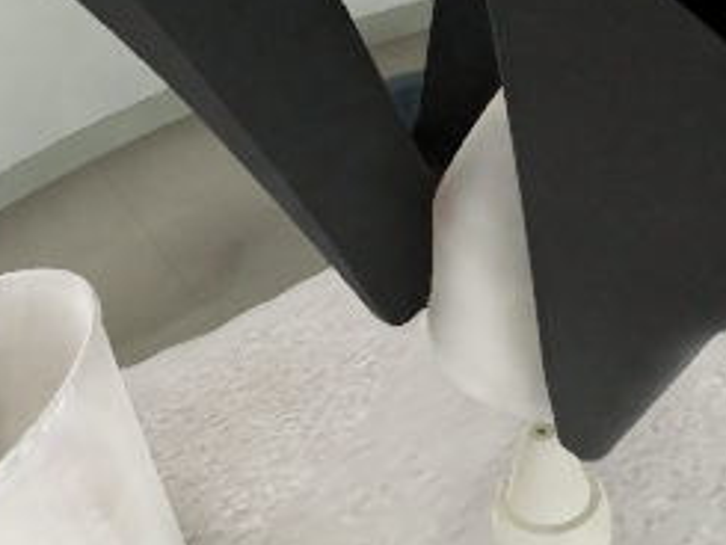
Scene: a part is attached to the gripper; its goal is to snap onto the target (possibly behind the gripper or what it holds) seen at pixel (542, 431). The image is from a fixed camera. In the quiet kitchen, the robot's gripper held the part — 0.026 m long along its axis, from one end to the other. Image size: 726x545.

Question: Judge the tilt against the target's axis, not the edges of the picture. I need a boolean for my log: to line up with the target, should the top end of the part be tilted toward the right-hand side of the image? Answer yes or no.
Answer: no

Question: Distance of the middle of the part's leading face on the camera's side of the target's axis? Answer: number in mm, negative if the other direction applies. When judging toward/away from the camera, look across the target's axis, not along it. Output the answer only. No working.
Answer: 0

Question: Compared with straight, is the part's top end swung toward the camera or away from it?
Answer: The top end is swung toward the camera.

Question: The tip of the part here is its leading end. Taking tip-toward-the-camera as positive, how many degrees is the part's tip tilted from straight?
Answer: -10.8 degrees

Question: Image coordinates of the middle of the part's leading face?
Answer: (535, 335)

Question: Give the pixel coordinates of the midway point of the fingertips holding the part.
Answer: (523, 344)

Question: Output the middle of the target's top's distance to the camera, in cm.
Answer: 8.1 cm

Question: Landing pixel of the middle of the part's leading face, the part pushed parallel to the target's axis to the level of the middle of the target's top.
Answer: (544, 433)
